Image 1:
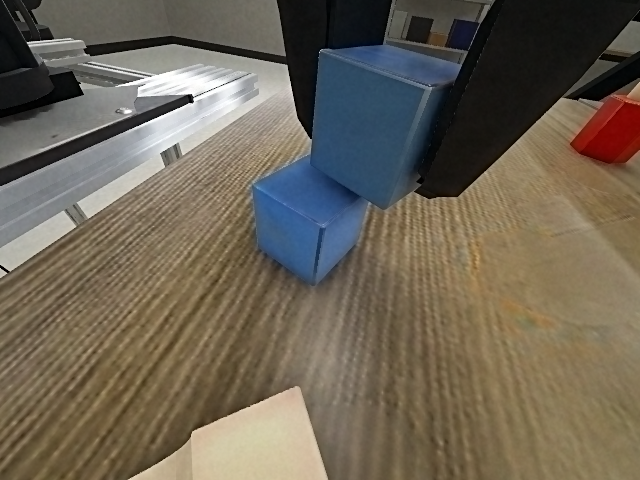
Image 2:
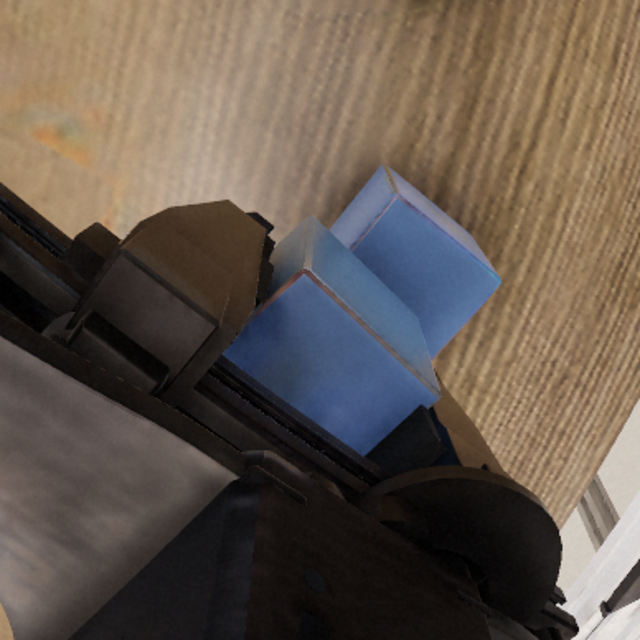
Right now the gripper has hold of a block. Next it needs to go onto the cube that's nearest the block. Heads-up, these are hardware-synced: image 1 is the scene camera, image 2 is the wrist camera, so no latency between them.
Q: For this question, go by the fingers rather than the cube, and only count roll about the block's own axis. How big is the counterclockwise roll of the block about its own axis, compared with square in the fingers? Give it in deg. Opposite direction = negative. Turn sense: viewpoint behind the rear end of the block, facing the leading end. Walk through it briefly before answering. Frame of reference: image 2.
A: Across its leading end, its midline runs from (252, 264) to (364, 366)
Square in the fingers, that would run from (248, 268) to (368, 362)
So it's rolled about 5° clockwise
Final answer: -5
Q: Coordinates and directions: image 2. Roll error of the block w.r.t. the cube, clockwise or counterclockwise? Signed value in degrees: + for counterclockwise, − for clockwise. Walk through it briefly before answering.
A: Across its leading end, its midline runs from (252, 264) to (364, 366)
Matched to the cube, that would run from (246, 271) to (370, 359)
So it's rolled about 7° clockwise
Final answer: -7
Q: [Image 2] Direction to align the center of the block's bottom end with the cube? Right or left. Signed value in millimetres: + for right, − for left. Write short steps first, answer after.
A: Leading end at (310, 317), cube at (403, 296)
Gap along the axis ≈ 5.1 mm
Pushed straight on, it lands at (310, 305)
Its miss has a component of 93.7 px left
Scale that way ≈ 5.09 px/mm
Offset = 93.7 / 5.09 = 18.4 mm
Final answer: +18.4
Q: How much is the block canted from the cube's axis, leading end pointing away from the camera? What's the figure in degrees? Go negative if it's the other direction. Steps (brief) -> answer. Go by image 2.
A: If it were straight, the block would be seen about 26° from end-on
It's seen about 24° from end-on
Its rear end leans 26 - 24 = 2° closer to the camera, so its leading end points farther from the camera
Final answer: +2
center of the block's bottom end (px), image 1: (372, 171)
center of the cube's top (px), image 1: (314, 183)
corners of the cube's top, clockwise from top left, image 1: (246, 183), (308, 152), (376, 183), (324, 227)
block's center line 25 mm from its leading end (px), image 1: (399, 82)
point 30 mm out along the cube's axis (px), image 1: (326, 74)
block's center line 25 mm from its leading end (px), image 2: (305, 382)
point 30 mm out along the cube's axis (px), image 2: (424, 375)
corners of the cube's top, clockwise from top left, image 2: (396, 191), (508, 282), (408, 388), (296, 310)
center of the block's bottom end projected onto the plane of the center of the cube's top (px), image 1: (368, 184)
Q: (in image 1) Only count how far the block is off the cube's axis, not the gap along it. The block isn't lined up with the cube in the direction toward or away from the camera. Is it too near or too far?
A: Too far
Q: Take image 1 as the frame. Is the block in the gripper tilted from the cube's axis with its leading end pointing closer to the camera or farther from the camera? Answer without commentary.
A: farther
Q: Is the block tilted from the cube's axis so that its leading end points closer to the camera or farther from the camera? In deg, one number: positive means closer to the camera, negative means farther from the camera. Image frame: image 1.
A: -2
